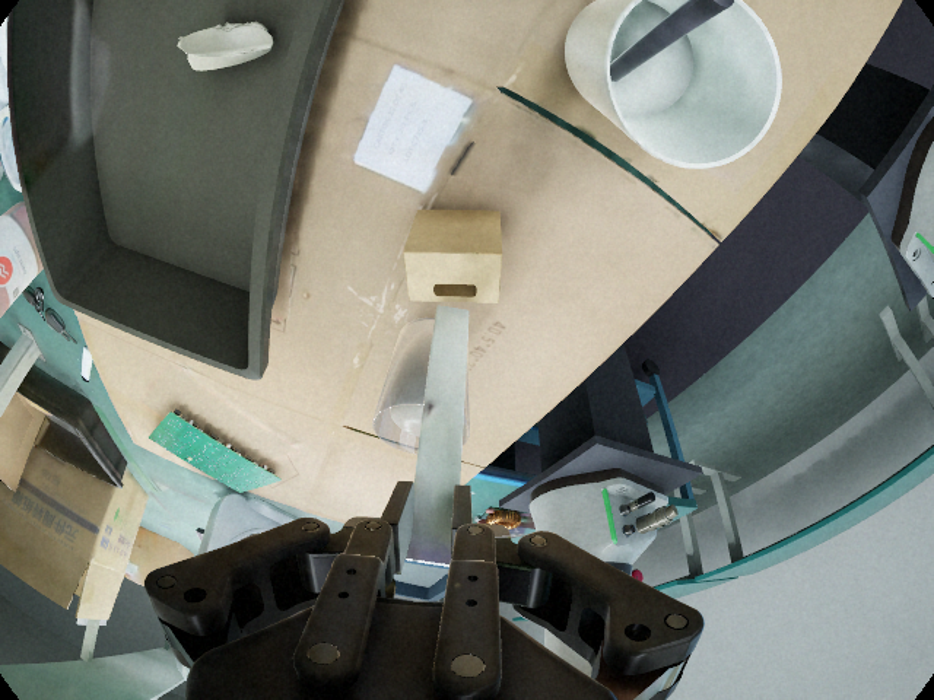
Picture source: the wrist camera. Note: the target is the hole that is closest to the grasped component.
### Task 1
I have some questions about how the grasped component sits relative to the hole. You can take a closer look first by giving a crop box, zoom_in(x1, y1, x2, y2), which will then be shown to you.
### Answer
zoom_in(390, 250, 540, 400)
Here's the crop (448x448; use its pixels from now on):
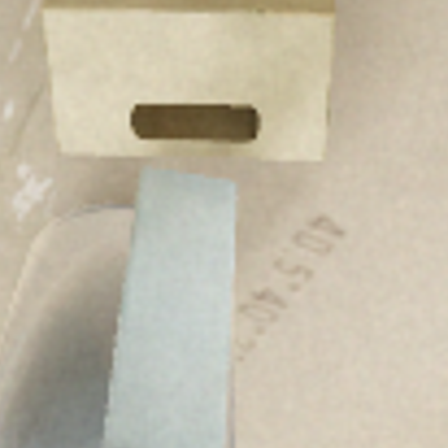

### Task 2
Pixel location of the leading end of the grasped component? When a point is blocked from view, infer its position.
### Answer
(188, 178)

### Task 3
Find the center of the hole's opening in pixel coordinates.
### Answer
(194, 122)

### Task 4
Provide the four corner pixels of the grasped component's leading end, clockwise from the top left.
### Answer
(140, 165), (237, 178), (235, 192), (139, 179)

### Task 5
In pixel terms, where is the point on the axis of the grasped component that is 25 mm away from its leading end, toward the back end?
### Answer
(178, 265)

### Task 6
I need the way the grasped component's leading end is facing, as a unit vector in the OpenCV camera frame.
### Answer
[0.05, -0.74, 0.68]

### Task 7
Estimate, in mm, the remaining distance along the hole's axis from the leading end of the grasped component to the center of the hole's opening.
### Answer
1.5 mm

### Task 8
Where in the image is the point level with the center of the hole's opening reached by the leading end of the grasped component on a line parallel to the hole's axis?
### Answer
(188, 174)

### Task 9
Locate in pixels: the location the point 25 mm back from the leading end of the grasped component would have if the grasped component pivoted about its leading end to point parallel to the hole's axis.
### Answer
(179, 262)

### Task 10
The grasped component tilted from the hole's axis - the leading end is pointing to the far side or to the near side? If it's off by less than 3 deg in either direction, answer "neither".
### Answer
neither

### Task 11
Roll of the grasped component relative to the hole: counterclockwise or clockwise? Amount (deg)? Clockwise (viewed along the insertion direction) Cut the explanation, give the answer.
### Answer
7 deg clockwise

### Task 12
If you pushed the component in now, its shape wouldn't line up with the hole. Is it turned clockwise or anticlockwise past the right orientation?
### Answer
It's turned clockwise past it.

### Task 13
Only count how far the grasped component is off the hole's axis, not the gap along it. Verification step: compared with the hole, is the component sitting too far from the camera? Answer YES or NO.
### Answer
YES
